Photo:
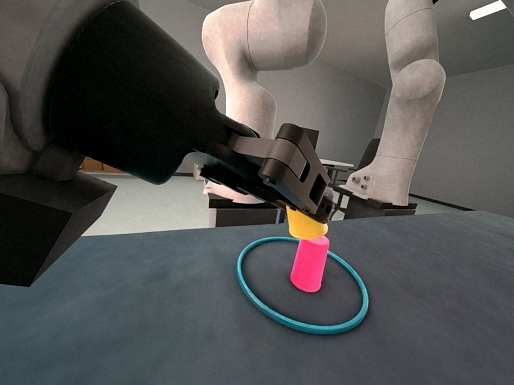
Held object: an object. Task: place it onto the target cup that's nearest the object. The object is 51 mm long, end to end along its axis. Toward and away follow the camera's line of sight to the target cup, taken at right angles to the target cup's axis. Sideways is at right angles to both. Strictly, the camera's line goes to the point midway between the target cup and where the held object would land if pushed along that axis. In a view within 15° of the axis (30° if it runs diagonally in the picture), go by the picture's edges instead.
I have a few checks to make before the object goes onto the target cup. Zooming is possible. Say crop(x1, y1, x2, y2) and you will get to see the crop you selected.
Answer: crop(260, 180, 360, 280)
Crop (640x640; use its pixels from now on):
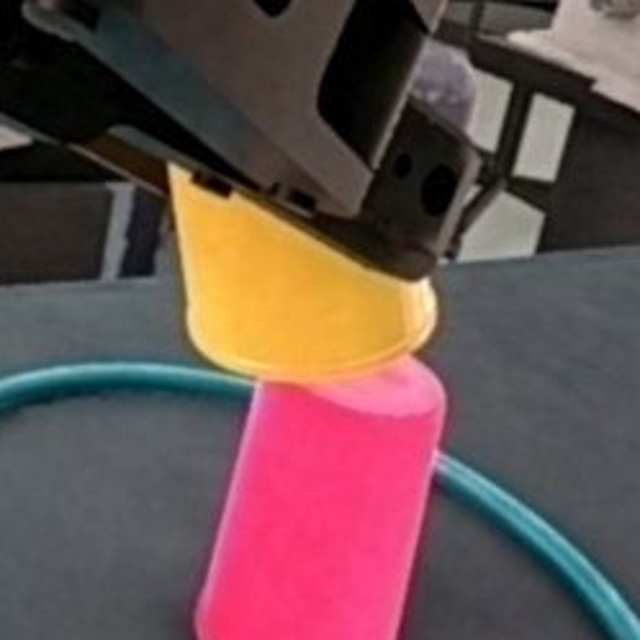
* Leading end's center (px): (308, 315)
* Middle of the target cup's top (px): (356, 365)
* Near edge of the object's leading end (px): (296, 382)
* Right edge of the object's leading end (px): (436, 318)
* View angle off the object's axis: 60 deg
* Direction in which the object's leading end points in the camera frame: [0.20, 0.94, 0.28]
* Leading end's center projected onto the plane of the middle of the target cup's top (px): (296, 370)

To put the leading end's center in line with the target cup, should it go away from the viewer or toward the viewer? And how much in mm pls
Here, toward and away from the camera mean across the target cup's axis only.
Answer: Away, 8.0 mm

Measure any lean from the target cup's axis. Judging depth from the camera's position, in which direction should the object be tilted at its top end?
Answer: Away from the camera's position

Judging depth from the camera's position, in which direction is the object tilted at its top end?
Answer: Toward the camera's position

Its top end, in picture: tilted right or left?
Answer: left

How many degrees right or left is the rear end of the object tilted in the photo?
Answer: 17° left.
